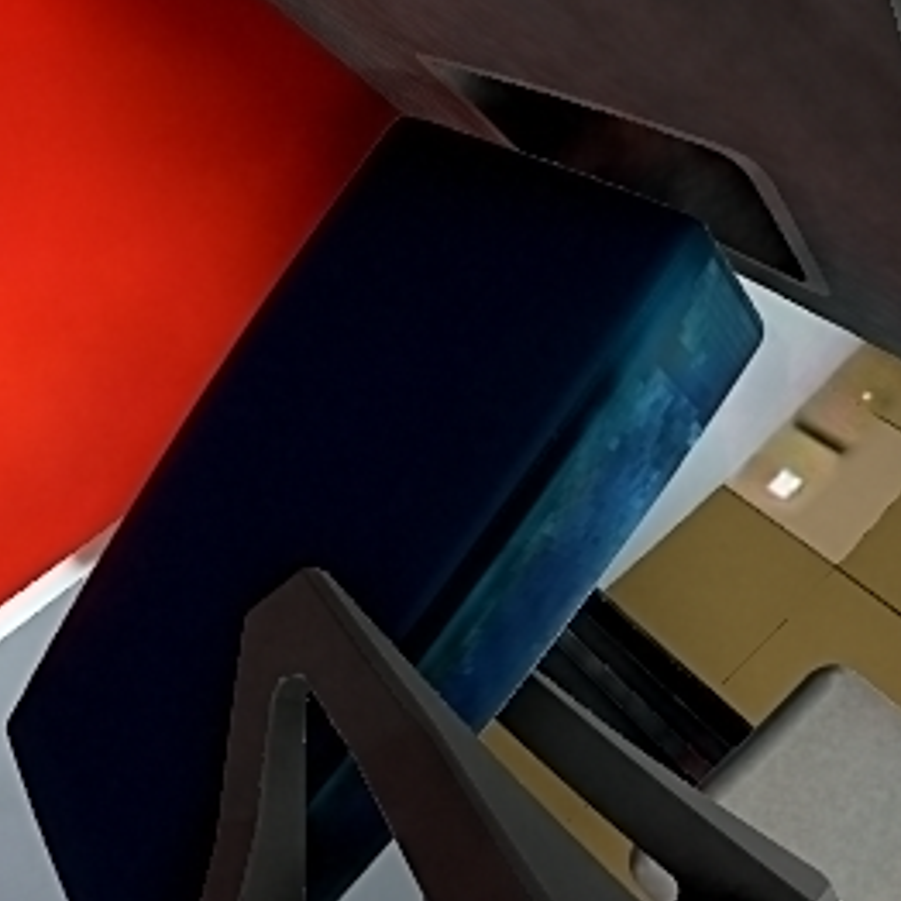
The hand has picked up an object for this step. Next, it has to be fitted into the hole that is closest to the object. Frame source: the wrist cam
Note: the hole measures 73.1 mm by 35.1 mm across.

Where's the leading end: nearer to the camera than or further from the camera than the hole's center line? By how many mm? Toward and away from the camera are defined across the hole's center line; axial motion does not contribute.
Hard to tell from this view: somewhere between 6 mm nearer and 4 mm further. A closer look or another angle would help.

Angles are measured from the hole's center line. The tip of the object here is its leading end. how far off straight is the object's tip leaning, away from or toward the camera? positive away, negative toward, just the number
+3°

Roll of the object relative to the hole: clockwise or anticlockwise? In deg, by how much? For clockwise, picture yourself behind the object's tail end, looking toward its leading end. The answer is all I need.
Clockwise, 1°

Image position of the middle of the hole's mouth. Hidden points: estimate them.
(605, 157)

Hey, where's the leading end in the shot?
(574, 202)

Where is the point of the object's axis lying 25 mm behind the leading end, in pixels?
(488, 324)

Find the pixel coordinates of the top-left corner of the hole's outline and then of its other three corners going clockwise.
(425, 59), (738, 158), (812, 288), (527, 158)

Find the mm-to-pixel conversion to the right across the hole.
6.0

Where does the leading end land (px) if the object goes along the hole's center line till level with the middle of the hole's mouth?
(605, 158)

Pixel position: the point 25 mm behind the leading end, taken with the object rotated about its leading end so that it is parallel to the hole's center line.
(487, 324)
